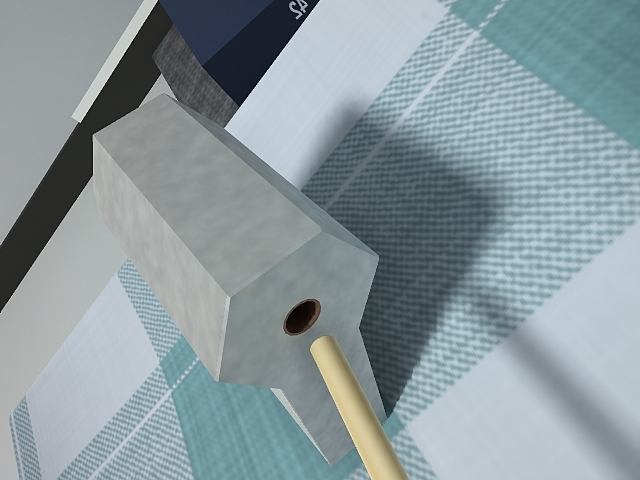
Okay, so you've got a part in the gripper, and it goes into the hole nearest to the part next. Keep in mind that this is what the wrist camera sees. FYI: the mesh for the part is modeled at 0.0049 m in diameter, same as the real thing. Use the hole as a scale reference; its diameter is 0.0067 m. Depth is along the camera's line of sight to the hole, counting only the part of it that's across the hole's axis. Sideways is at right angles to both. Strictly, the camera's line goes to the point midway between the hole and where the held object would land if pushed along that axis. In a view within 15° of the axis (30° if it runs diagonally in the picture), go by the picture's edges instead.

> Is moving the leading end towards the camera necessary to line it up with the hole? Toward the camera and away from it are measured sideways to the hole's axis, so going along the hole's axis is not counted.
Yes

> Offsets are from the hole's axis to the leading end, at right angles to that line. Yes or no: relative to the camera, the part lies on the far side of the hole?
Yes

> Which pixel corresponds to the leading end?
(322, 343)

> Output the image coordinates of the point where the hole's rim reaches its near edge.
(294, 308)

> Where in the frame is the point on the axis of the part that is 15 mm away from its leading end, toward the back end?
(358, 415)

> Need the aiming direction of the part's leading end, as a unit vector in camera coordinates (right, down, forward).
[-0.38, -0.64, 0.67]

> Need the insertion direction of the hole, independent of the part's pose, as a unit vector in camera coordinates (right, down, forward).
[-0.58, -0.51, 0.63]

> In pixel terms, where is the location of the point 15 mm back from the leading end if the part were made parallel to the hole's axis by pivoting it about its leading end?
(377, 402)

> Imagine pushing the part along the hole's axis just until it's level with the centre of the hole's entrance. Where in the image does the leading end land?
(312, 332)

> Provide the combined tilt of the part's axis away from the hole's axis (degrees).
14
